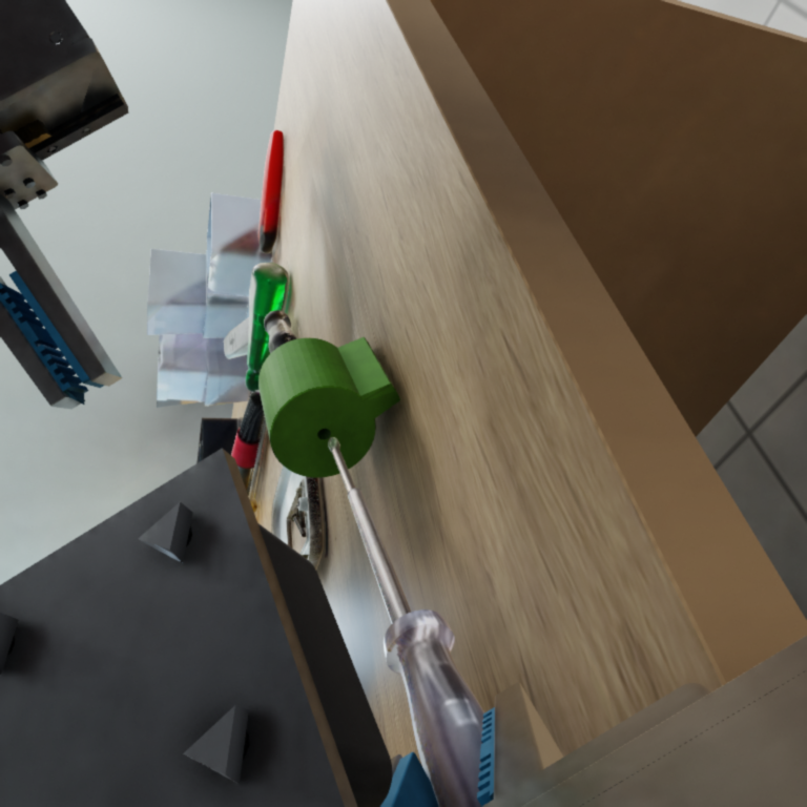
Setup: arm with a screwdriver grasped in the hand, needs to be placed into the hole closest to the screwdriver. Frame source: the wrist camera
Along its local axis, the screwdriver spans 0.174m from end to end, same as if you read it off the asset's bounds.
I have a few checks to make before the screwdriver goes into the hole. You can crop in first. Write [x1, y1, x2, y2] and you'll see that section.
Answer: [280, 370, 400, 490]
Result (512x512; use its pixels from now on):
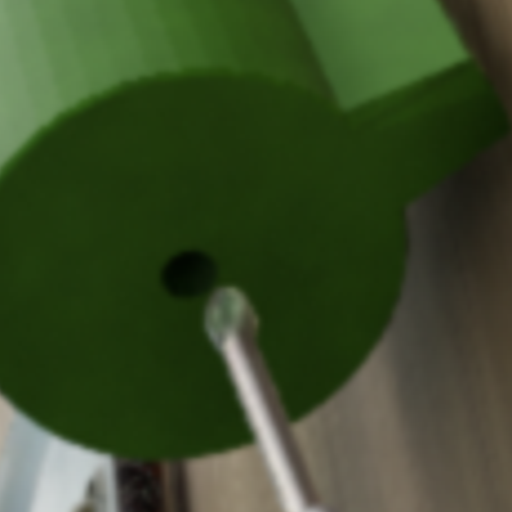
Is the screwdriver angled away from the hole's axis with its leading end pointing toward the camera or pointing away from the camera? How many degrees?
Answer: 0.7 degrees toward
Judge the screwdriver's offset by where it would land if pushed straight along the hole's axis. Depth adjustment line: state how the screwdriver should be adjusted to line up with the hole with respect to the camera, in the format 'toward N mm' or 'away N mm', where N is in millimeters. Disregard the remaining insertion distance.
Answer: away 3.9 mm
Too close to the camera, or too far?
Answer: Too close.
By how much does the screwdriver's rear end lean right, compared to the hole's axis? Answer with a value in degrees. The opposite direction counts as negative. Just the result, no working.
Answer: 0.8
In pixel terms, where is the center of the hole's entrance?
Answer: (189, 275)
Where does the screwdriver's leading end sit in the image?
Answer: (224, 302)
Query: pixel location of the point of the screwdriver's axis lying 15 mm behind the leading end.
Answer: (262, 400)
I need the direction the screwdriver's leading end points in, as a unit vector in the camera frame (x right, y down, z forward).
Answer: [-0.29, -0.48, 0.83]
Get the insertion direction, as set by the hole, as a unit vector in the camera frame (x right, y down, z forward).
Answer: [-0.28, -0.48, 0.83]
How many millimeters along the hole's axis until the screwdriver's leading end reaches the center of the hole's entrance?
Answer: 11.9 mm
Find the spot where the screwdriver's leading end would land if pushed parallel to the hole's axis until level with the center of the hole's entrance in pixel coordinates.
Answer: (199, 232)
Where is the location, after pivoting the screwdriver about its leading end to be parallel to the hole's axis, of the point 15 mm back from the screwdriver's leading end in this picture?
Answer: (259, 399)
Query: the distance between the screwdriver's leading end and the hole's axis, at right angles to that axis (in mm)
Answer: 4.4
